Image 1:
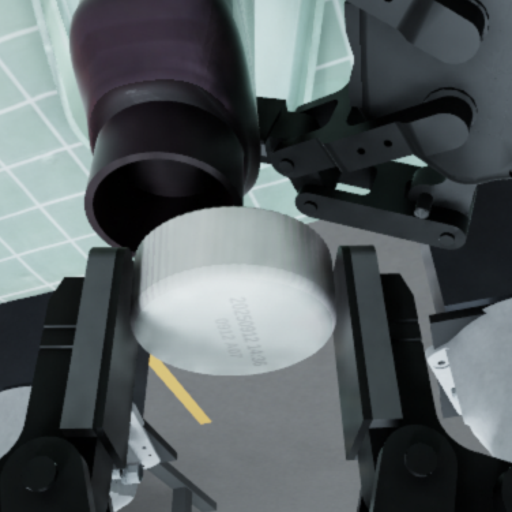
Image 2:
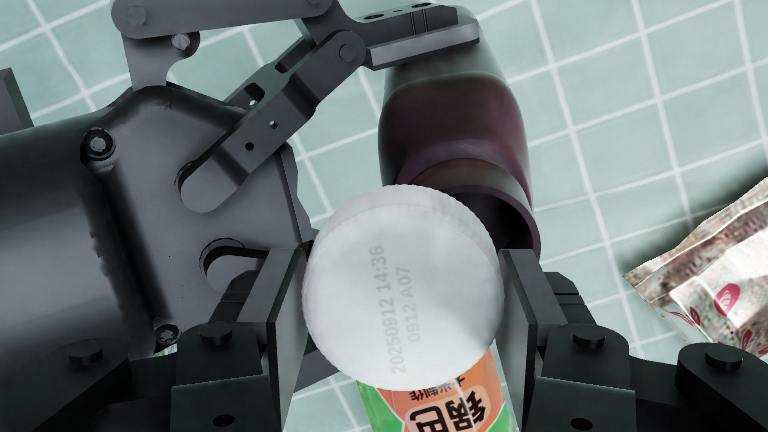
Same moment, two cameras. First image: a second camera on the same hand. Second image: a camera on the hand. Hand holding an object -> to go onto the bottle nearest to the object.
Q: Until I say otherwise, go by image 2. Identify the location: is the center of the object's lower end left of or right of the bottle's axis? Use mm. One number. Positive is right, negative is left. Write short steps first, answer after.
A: Leading end at (403, 274), bottle at (467, 252)
Gap along the axis ≈ 14.3 mm
Pushed straight on, it lands at (402, 244)
Its miss has a component of 63.7 px left
Scale that way ≈ 4.22 px/mm
Offset = 63.7 / 4.22 = 15.1 mm
=> -15.1
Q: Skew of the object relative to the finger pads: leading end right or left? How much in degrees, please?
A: 1° right
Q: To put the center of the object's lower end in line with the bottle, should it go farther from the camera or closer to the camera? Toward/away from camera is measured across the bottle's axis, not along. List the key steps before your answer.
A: Image 2: leading end at (403, 274), bottle at (467, 252)
Image 1: leading end at (234, 268), bottle at (165, 213)
Let g be the gap along the axis, d the offset away from image 2's camera, and s the offset to the right in image 2
s ≈ -15.1 mm
In image 2 it looks 2.3 mm out along the axis: 0.47 g + 0.88 d + 0.08 s = 2.3
In image 1 it looks 9.6 mm out along the axis: 0.71 g - 0.67 d + 0.2 s = 9.6
Solving: g = 14.3 mm, d = -3.7 mm
=> Farther
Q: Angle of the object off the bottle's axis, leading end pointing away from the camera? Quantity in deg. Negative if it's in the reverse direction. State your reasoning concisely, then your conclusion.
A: If it were straight, the object would be seen about 30° from end-on
It's seen about 24° from end-on
Its back end leans 30 - 24 = 6° closer to the camera, so its leading end points farther from the camera
=> 6
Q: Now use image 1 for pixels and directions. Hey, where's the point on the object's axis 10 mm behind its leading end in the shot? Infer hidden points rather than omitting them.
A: (234, 308)
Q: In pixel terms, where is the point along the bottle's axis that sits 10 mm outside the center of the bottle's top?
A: (161, 247)
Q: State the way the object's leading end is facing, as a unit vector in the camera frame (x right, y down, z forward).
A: [-0.07, -0.83, 0.55]
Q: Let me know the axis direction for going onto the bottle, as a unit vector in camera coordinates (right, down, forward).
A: [-0.06, -0.78, 0.63]
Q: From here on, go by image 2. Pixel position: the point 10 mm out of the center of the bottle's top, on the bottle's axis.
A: (471, 272)
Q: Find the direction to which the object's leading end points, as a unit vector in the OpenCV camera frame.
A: [0.03, -0.33, 0.94]
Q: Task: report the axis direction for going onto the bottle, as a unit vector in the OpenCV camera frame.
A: [0.02, -0.42, 0.91]
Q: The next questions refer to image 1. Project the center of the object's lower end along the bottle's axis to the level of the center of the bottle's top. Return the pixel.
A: (234, 220)
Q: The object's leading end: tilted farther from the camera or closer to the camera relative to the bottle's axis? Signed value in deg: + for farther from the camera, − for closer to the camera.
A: -5
